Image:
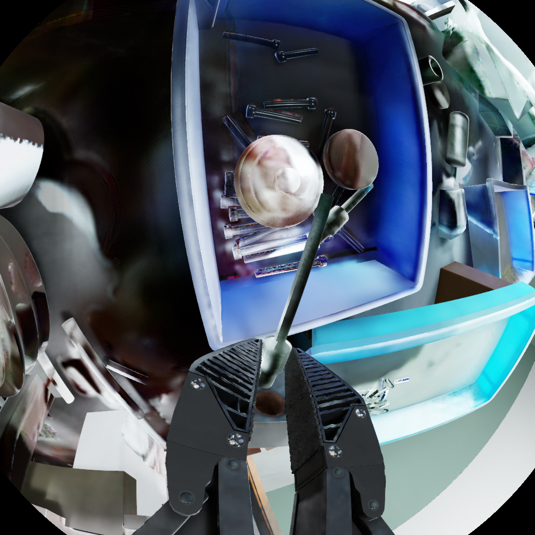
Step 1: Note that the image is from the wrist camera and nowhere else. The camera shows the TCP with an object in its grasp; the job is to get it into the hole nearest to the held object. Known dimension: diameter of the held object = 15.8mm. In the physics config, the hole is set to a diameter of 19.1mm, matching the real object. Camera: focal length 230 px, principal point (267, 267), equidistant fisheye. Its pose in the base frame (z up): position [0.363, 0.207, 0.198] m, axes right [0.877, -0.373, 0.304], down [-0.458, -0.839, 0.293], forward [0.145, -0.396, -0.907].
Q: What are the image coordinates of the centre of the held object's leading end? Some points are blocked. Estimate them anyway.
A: (263, 381)
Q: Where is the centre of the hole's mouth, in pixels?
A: (268, 402)
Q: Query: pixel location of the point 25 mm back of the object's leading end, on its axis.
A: (275, 350)
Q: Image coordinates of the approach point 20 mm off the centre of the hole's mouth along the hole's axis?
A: (278, 379)
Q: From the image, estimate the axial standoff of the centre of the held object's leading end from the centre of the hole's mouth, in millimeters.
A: 8.0
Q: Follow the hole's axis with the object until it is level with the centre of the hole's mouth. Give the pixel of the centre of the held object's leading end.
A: (260, 390)
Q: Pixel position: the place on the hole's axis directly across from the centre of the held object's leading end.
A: (272, 394)
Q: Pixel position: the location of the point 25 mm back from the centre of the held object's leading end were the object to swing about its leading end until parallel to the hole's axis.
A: (274, 349)
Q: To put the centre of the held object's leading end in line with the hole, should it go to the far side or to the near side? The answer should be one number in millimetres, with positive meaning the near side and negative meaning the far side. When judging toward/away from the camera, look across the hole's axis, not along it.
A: 7.9
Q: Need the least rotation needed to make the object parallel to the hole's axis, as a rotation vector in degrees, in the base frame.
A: [-2, 1, 0]
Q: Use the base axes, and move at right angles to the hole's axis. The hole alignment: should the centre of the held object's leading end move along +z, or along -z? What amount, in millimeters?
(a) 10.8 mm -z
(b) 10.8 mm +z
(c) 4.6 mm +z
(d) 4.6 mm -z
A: b
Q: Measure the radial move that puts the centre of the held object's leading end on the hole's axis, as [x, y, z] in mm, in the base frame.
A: [1.8, -1.5, 10.8]
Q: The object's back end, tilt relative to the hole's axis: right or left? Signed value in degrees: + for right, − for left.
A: 1
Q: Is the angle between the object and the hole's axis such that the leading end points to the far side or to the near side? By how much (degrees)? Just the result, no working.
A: 2° to the far side
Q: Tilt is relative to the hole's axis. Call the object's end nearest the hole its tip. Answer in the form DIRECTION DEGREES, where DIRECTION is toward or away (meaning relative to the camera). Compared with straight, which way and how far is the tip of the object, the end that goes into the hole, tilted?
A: away 2
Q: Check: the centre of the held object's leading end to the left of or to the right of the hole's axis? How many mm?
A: 7.7 mm left
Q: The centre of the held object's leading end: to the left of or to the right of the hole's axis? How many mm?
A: 7.7 mm left
